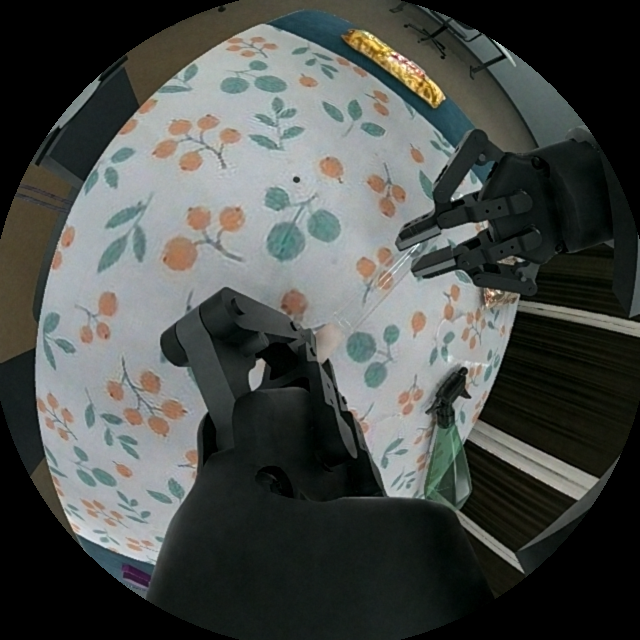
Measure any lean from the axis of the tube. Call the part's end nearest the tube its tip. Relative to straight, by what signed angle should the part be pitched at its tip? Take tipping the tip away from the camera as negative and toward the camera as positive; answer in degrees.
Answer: +7°
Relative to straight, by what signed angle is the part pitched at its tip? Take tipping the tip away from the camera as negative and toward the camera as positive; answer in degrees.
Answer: -7°
